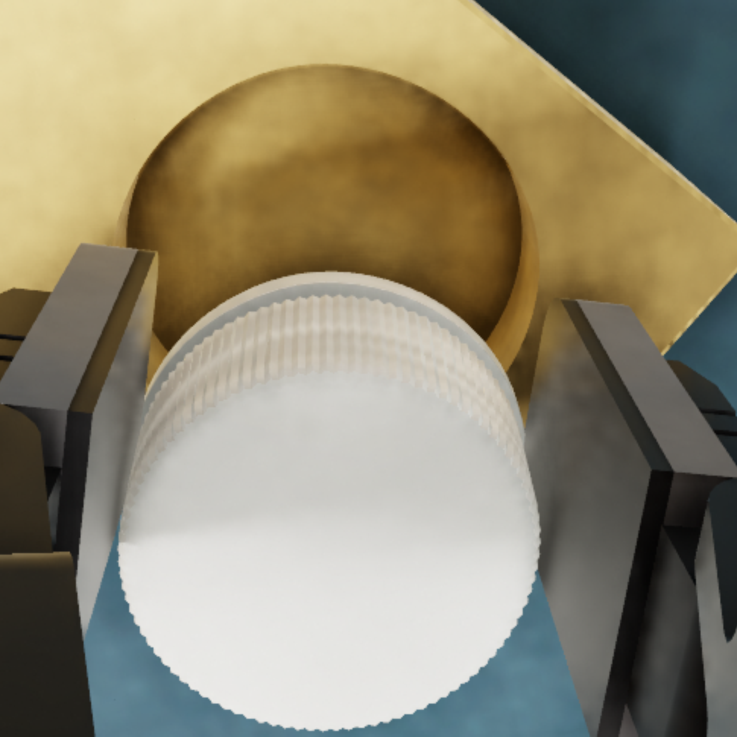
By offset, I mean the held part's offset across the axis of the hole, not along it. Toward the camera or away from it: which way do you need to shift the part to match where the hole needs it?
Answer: Toward

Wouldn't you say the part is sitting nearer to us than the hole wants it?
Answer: No

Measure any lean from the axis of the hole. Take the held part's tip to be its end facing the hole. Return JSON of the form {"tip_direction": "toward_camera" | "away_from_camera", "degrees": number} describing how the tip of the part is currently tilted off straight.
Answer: {"tip_direction": "toward_camera", "degrees": 4}

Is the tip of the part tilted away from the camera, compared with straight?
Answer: No
